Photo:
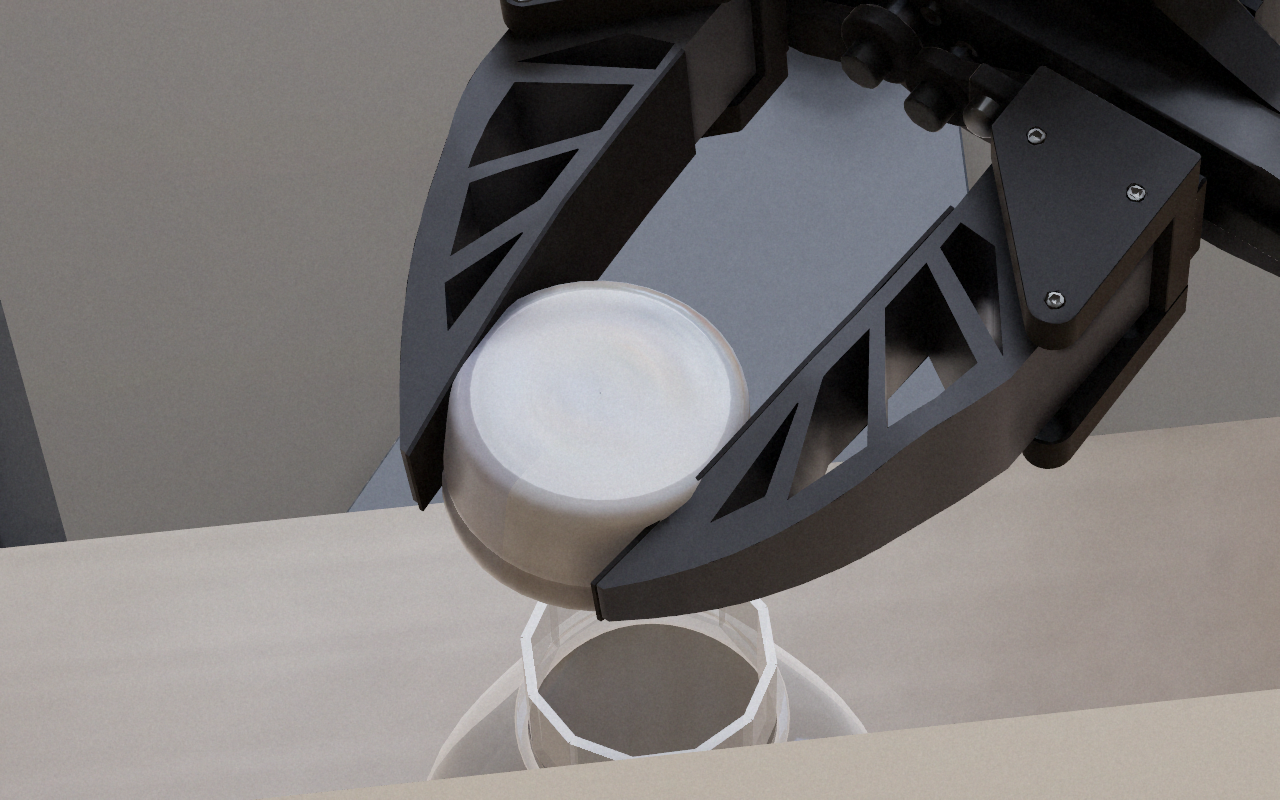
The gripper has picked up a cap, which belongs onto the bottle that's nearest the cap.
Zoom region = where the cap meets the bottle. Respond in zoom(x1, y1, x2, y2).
zoom(210, 70, 940, 800)
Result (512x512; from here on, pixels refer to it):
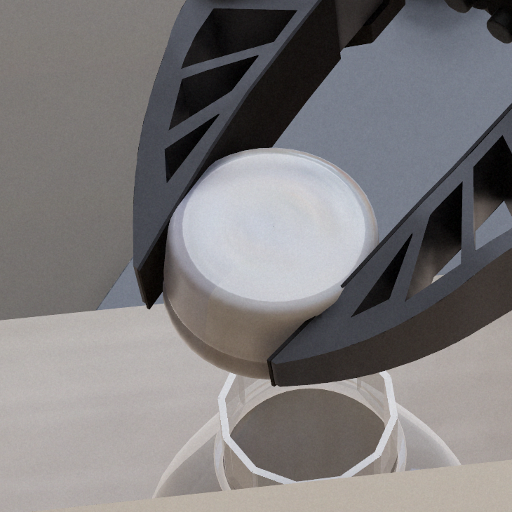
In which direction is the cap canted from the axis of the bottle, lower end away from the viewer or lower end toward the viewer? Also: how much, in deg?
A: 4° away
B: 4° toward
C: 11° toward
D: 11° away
B
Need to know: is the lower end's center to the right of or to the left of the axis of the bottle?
left
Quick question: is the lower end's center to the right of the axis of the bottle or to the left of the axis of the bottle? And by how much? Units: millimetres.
left, 6.2 mm
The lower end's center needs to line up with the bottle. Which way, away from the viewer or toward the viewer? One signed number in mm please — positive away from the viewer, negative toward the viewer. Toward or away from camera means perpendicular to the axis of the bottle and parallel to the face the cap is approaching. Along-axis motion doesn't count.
-10.7
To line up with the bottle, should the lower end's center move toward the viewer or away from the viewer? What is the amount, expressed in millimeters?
toward, 10.7 mm
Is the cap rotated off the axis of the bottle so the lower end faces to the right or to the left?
left
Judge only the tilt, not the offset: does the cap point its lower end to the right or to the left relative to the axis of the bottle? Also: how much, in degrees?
left, 3°
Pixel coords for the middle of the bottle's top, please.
x=308, y=407
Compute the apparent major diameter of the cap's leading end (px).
217 px
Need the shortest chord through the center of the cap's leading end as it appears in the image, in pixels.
178 px
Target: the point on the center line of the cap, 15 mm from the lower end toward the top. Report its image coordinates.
x=272, y=244
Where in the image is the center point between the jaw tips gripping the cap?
x=207, y=332
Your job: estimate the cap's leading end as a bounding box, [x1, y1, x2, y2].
[162, 203, 379, 382]
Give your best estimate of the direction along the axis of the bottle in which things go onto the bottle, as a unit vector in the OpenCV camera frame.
[0.02, 0.53, 0.85]
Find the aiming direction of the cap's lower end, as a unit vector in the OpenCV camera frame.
[-0.03, 0.59, 0.81]
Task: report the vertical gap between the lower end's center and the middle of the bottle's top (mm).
27.0 mm
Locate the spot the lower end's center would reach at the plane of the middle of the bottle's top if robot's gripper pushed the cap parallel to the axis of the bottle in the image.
x=274, y=361
